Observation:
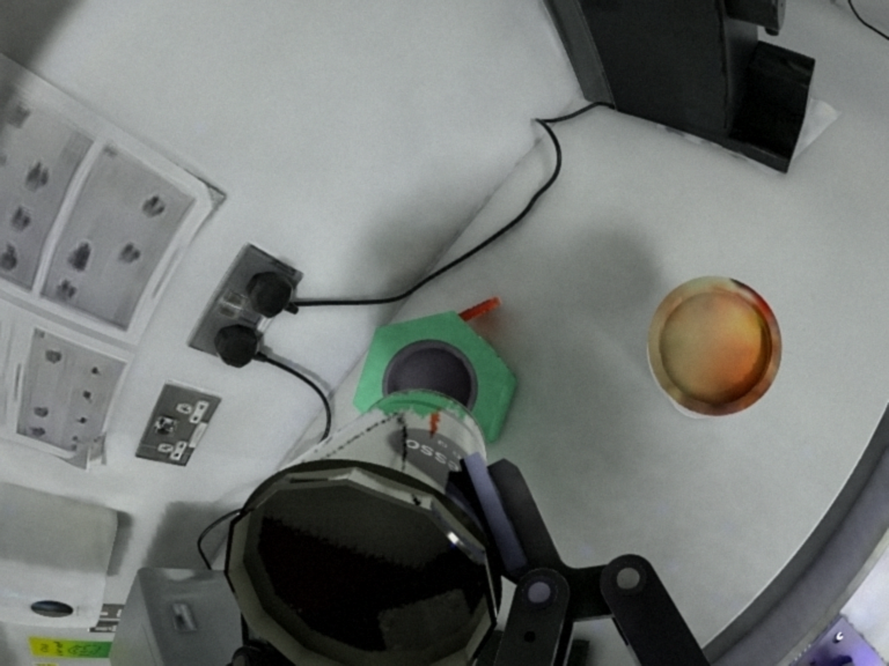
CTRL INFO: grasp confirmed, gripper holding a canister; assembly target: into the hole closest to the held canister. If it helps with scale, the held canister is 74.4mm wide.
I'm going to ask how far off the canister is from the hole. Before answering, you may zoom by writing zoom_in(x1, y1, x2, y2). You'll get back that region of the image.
zoom_in(160, 216, 610, 666)
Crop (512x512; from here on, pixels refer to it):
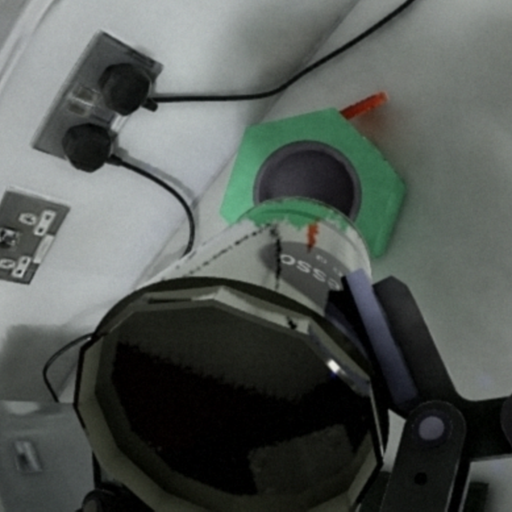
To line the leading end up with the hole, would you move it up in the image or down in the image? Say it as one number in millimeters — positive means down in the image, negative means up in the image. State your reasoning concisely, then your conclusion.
Leading end at (294, 272), hole at (306, 194)
Gap along the axis ≈ 145.5 mm
Pushed straight in, it lands at (311, 237)
Its miss has a component of 42.2 px down in the image
Scale that way ≈ 1.24 px/mm
Offset = 42.2 / 1.24 = 34.0 mm
Final answer: -34.0
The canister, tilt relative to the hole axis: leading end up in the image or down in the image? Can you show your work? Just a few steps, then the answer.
Leading end at (294, 272)
50 mm back along its center line: (277, 310)
If it were straight, that would be at (281, 298)
The difference has a component of 12.7 px down in the image
At about 2.54 px/mm, that's 12.7 / 2.54 = 5.0 mm
Its tail end leans asin(5.0 / 50) = 6° that way, so its leading end points up in the image
Final answer: Up
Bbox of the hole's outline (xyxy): [258, 146, 355, 242]
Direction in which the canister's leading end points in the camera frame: [0.06, 0.01, 1.00]
